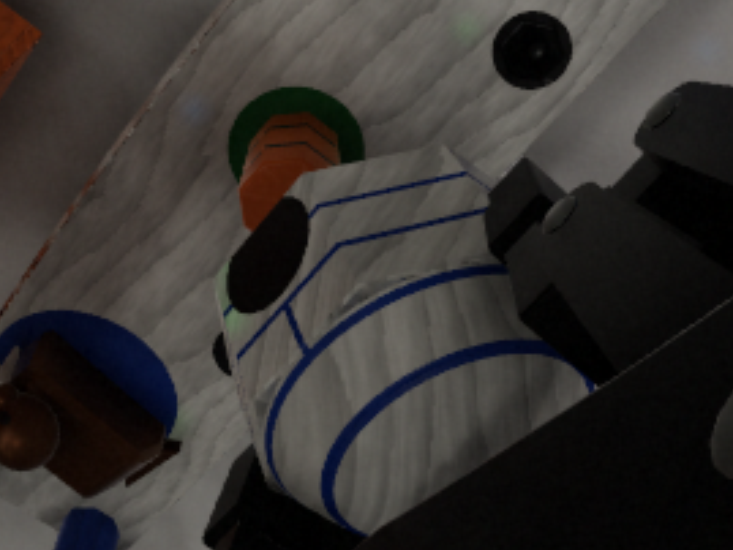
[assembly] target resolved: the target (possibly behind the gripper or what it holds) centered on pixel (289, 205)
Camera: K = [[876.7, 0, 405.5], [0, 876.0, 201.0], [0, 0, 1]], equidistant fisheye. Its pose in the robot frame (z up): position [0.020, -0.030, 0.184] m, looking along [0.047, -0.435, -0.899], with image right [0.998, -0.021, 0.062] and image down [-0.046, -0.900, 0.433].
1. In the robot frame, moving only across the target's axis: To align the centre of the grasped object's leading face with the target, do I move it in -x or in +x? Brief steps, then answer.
Move right ≈ -12.3 mm, along [1.00, -0.09, 0.00]
Move away from the camera ≈ 4.5 mm, along [-0.09, -1.00, 0.00]
x: -12.3 × 1.0 + 4.5 × -0.09 = -12.7 mm
=> -x
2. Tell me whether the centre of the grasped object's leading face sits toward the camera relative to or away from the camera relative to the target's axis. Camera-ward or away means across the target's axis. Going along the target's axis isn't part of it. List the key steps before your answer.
Leading end at x=378, y=291, target at x=289, y=205
Gap along the axis ≈ 31.4 mm
Pushed straight on, it lands at x=371, y=181
Its miss has a component of 26.8 px toward the camera
Scale that way ≈ 5.98 px/mm
Offset = 26.8 / 5.98 = 4.5 mm
=> Toward
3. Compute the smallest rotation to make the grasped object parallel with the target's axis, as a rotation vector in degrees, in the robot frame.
[-10, -17, 0]
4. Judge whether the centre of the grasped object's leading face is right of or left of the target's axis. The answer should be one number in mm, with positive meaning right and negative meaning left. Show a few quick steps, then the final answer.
Leading end at x=378, y=291, target at x=289, y=205
Gap along the axis ≈ 31.4 mm
Pushed straight on, it lands at x=371, y=181
Its miss has a component of 81.3 px right
Scale that way ≈ 6.61 px/mm
Offset = 81.3 / 6.61 = 12.3 mm
=> 12.3
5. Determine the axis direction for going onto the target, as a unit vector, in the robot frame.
[0.00, 0.00, -1.00]
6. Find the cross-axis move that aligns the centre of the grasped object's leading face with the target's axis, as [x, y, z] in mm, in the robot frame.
[-12.7, -3.3, 0.0]
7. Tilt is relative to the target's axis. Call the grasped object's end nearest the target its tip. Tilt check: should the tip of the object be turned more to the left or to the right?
right
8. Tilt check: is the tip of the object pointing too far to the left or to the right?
left
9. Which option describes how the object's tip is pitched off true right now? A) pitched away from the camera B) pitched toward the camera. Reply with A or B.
B
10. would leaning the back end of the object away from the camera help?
no
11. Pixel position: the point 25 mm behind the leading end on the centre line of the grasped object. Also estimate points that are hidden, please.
x=461, y=446
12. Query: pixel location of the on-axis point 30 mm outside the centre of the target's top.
x=275, y=312
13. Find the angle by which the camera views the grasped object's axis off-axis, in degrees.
45°
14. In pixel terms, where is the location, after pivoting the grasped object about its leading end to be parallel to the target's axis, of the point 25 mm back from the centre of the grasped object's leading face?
x=388, y=428
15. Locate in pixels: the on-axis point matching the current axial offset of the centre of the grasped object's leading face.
x=275, y=319
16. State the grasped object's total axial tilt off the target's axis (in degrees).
20°
